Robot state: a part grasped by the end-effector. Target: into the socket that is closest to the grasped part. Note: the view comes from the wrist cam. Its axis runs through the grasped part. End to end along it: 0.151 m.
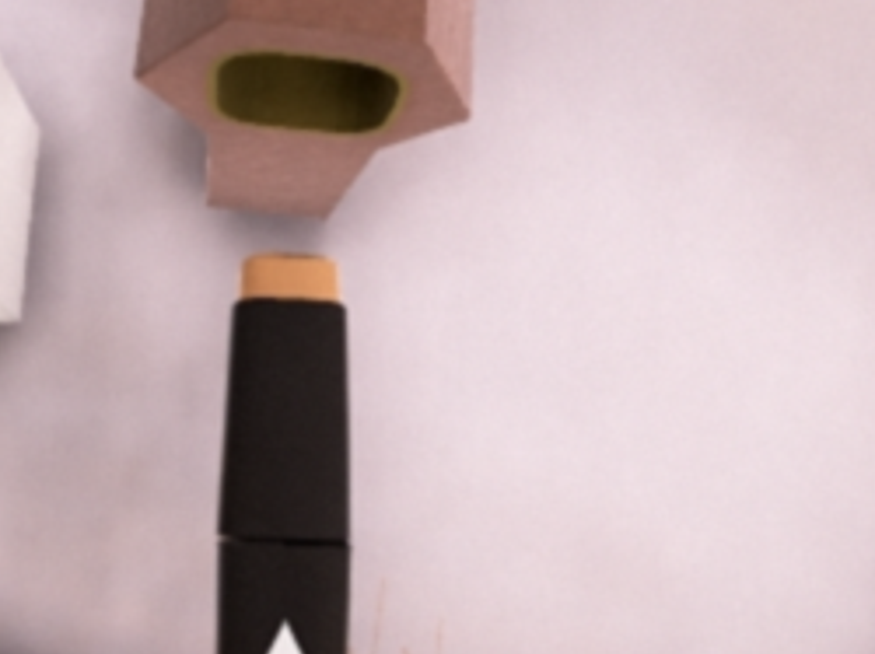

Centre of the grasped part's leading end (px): (288, 264)
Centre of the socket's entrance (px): (305, 96)
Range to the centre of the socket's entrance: 11.4 cm
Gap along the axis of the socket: 20.4 mm
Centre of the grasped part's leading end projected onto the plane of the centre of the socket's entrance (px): (302, 96)
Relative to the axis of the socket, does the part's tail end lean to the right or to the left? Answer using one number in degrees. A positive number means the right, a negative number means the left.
3.3
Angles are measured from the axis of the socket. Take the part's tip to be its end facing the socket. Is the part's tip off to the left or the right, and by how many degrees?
The left, 3.3°
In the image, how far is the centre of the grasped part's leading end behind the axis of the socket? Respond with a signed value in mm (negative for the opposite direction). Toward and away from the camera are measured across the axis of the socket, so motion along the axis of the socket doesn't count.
0.2
